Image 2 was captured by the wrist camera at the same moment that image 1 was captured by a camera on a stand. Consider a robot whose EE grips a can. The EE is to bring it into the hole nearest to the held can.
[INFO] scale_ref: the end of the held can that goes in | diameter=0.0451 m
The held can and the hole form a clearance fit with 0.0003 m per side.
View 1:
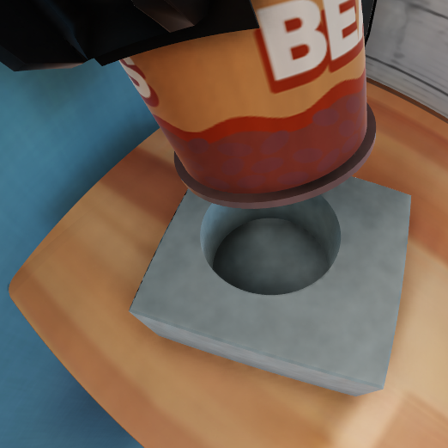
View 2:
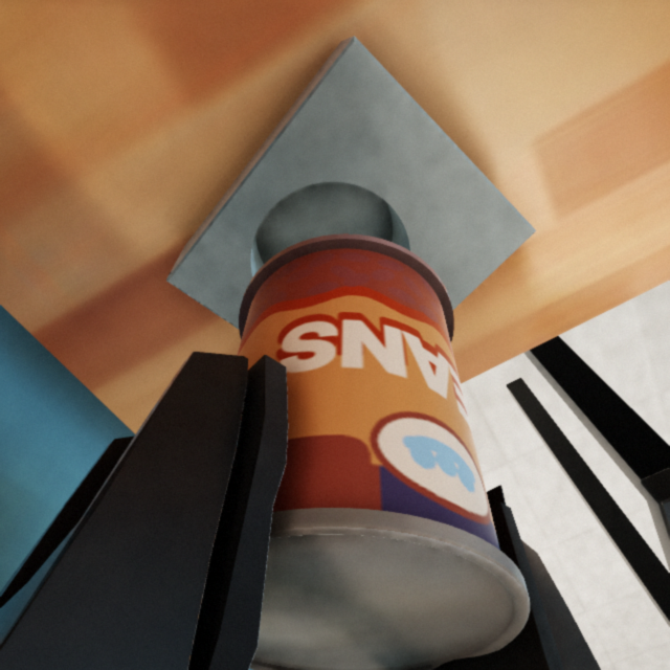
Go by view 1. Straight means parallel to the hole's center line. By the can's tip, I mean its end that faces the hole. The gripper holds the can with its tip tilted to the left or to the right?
The tip is tilted to the right.

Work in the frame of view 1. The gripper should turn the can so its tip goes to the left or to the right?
So the tip goes to the left.

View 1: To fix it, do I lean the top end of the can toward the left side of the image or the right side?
Right side

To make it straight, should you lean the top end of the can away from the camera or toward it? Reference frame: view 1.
toward

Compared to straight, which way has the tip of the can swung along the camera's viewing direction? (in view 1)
Toward the camera
